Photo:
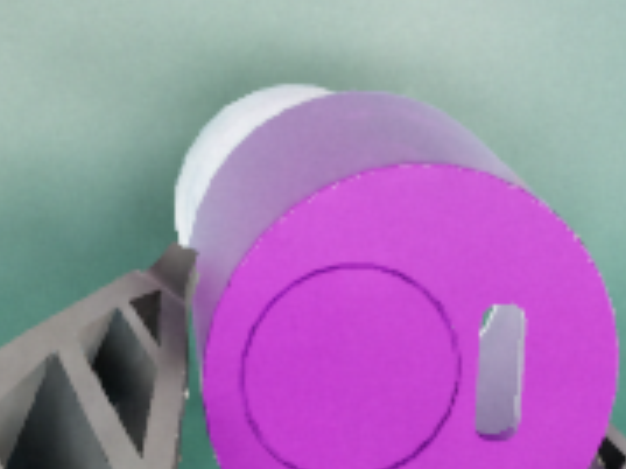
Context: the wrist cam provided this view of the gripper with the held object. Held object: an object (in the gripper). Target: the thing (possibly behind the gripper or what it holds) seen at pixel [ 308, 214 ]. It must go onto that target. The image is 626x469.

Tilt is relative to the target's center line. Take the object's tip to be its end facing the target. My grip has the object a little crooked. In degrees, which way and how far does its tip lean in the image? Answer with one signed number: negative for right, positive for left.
-7.9°
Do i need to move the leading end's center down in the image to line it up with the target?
Yes
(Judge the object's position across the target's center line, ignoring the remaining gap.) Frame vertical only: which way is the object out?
Toward the top
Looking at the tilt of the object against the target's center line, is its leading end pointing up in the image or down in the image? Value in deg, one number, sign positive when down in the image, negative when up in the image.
-1.8
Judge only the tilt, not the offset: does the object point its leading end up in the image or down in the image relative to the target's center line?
Up
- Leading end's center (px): (357, 255)
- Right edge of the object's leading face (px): (520, 249)
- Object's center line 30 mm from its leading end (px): (415, 372)
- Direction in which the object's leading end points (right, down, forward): [-0.20, -0.05, 0.98]
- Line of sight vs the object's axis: 16.2 deg
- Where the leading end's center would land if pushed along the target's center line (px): (293, 204)
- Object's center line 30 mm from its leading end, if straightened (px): (477, 353)
